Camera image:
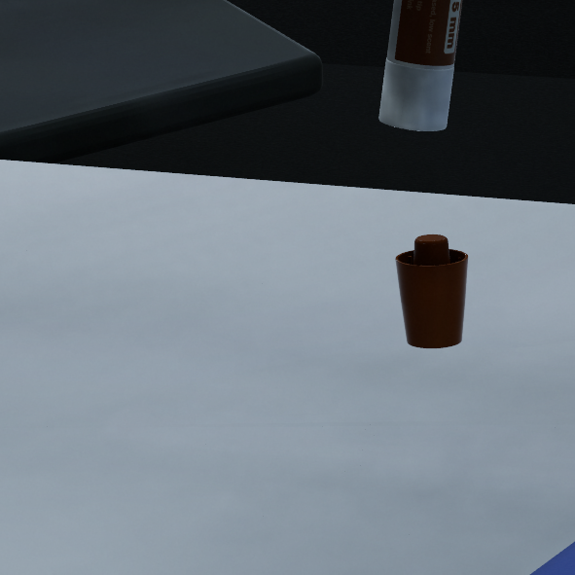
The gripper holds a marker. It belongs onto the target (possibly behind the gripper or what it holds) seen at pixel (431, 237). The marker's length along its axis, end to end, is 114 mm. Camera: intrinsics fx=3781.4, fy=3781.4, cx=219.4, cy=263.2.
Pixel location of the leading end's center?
[412, 123]
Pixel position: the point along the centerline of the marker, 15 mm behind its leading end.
[419, 67]
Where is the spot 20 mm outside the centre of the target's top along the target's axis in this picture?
[428, 163]
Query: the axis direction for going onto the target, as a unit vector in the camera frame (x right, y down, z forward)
[0.04, 0.97, 0.25]
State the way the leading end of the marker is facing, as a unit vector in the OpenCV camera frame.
[-0.11, 0.96, 0.24]
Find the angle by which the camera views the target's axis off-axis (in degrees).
76.0
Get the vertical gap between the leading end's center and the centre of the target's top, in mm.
31
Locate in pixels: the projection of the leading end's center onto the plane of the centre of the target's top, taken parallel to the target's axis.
[416, 241]
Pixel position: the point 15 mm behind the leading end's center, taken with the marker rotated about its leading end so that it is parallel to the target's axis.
[410, 66]
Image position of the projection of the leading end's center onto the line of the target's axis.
[427, 120]
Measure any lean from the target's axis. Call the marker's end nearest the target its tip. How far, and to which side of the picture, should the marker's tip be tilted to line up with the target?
8.9° to the right
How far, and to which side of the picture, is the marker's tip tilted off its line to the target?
8.9° to the left
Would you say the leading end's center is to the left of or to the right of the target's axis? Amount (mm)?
4 mm left
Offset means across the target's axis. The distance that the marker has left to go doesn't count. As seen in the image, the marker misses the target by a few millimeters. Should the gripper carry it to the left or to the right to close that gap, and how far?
To the right, 4 mm
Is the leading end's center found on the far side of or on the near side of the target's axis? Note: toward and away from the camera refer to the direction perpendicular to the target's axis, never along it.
near side
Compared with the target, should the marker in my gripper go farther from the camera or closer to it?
It should go farther from the camera.
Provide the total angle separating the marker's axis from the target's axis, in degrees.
8.9
